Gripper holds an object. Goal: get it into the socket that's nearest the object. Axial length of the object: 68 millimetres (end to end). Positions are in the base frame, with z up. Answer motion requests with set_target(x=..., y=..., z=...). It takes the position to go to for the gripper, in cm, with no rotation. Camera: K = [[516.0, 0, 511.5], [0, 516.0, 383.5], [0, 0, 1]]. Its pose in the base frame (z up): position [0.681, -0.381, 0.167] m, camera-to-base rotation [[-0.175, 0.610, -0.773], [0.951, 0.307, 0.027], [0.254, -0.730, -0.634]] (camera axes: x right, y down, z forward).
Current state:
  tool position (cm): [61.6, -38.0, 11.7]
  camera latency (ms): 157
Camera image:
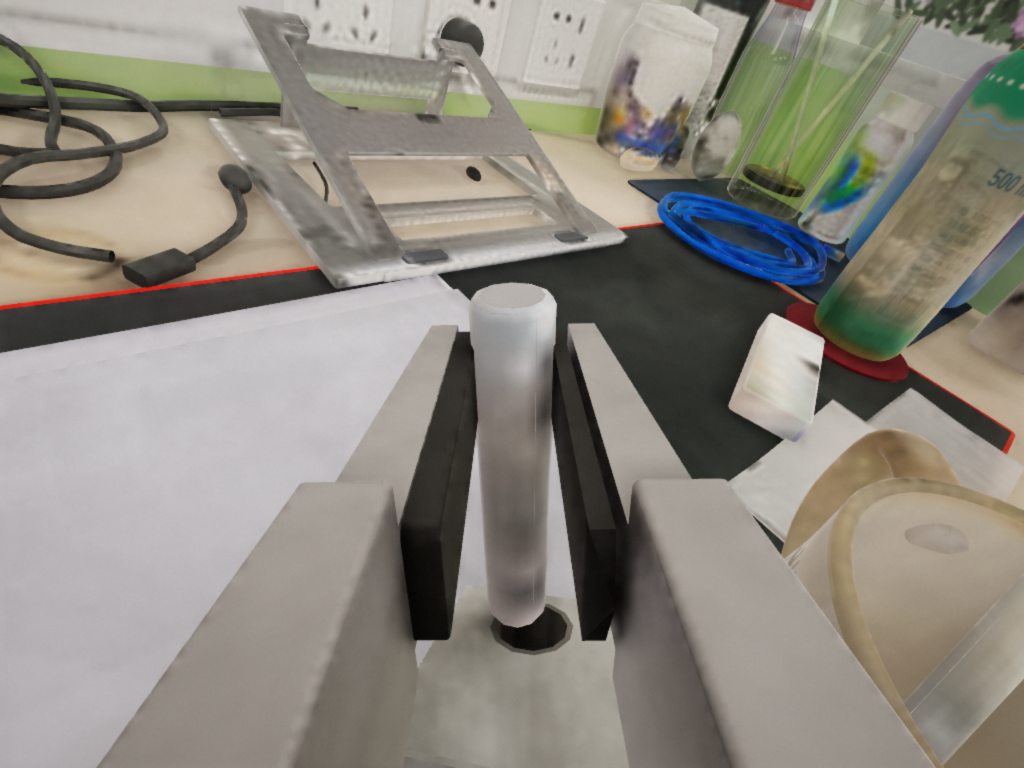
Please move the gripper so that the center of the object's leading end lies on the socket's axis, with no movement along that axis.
set_target(x=61.6, y=-37.7, z=11.8)
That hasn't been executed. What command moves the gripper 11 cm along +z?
set_target(x=61.6, y=-38.0, z=22.7)
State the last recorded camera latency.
157 ms
